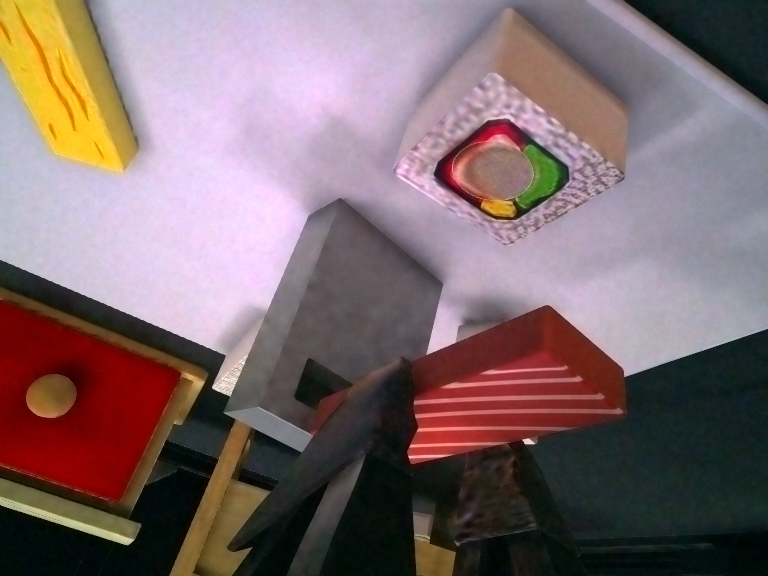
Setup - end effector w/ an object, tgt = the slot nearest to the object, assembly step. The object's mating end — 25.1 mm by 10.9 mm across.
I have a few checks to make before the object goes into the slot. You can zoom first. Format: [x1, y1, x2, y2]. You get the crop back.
[170, 146, 600, 576]
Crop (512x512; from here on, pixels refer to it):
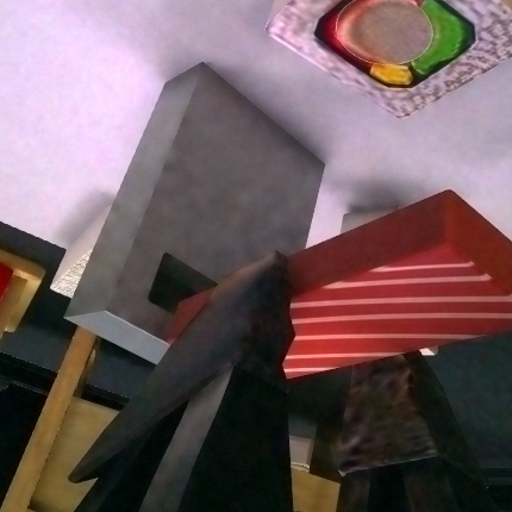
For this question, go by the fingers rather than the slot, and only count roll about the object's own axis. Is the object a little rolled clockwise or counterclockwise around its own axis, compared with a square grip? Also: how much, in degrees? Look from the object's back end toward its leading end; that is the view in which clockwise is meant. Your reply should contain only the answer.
clockwise, 1°
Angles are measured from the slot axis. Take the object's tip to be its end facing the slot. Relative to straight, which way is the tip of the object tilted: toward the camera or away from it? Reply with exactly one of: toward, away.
away
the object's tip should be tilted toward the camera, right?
yes
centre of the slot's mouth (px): (198, 299)
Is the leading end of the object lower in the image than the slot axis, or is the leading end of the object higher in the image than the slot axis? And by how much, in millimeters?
lower, 10.9 mm
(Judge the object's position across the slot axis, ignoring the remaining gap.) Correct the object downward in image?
No
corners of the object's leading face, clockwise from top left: (177, 300), (258, 346), (249, 388), (163, 343)
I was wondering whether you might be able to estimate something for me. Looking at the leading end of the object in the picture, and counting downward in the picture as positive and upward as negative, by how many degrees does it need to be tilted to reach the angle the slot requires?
-8°
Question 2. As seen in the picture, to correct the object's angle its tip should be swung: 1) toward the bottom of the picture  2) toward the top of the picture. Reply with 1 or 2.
2
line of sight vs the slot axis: 39°
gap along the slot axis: 4.9 mm
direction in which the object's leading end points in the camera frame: [-0.63, 0.37, 0.69]
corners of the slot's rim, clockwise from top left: (164, 250), (243, 299), (230, 346), (146, 299)
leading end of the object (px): (213, 345)
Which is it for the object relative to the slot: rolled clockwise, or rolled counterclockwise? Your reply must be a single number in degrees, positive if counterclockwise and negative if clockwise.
-2
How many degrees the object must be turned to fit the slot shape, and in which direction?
2° counterclockwise
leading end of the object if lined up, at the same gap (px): (210, 297)
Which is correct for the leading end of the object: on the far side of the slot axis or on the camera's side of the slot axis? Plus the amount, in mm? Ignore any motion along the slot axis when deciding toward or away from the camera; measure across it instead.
camera's side, 0.6 mm
